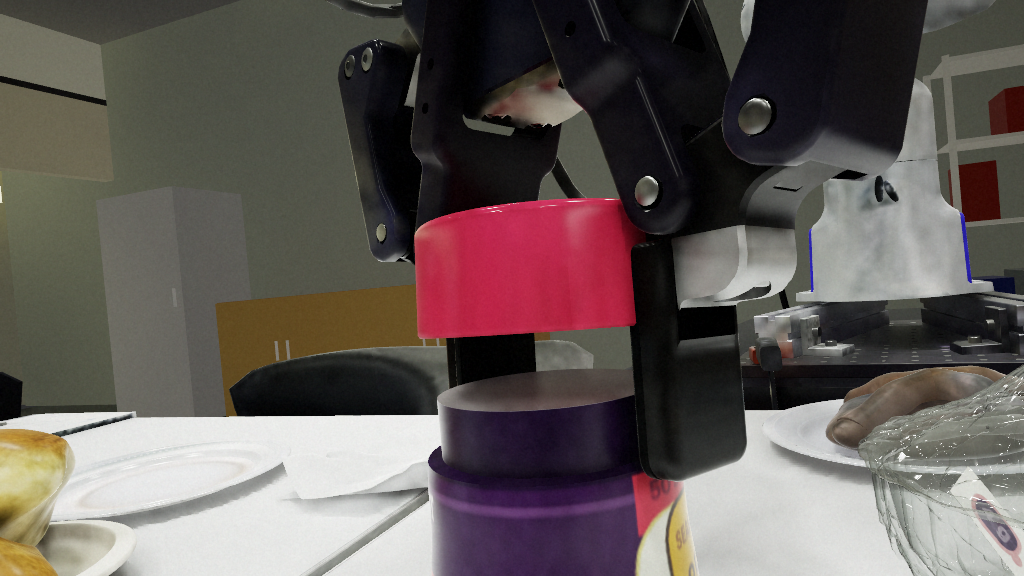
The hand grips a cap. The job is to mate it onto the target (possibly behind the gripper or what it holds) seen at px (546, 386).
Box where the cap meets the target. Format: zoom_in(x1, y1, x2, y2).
zoom_in(300, 80, 770, 550)
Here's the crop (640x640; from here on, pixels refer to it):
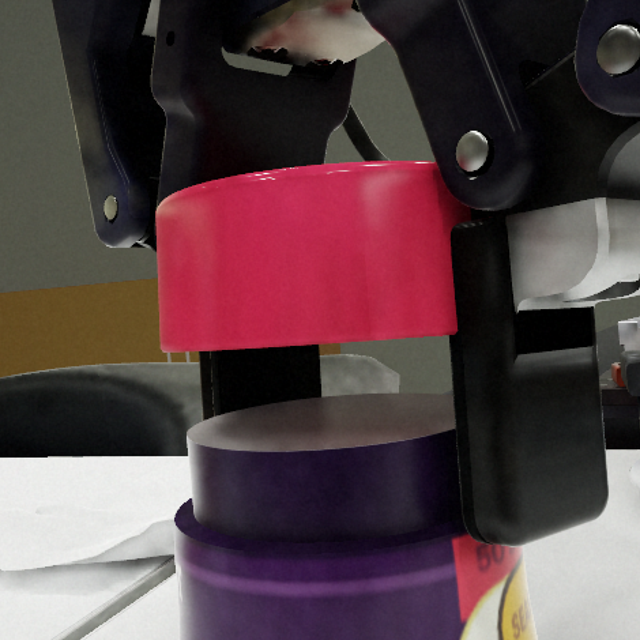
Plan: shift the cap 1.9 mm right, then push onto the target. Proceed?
No. That move goes the wrong way. Swing the cap's back end 4.1° to the near side, pivoting on its bottom. Move the cap 1.9 mm left. Then guide it straight on.
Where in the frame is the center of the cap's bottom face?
(341, 340)
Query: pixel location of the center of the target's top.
(335, 417)
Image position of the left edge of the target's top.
(187, 430)
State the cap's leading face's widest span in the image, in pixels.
366
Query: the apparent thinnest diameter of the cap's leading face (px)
7
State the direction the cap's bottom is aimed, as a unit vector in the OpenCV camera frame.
[0.07, 1.00, -0.06]
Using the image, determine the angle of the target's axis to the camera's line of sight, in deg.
80.3
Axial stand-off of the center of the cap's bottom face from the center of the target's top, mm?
10.9 mm
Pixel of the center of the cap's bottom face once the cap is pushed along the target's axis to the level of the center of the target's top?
(348, 416)
